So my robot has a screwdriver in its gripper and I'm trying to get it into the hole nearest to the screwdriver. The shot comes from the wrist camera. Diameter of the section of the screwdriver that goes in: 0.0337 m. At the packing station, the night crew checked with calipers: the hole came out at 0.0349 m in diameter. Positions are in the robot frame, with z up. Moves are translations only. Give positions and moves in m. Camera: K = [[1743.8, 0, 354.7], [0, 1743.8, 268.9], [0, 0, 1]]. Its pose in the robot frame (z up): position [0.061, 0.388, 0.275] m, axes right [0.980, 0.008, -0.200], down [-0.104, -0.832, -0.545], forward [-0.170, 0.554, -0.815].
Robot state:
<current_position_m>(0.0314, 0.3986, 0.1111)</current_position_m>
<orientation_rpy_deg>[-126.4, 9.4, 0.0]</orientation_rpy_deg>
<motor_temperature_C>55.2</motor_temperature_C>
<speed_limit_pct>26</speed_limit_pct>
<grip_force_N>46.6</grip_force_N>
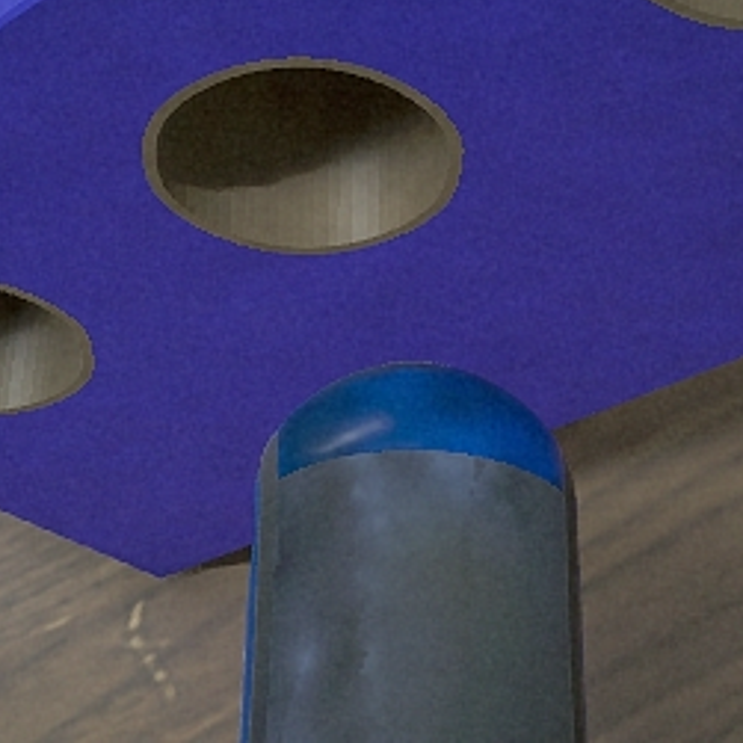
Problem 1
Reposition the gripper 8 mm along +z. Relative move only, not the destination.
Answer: (0.0000, 0.0000, 0.0080)
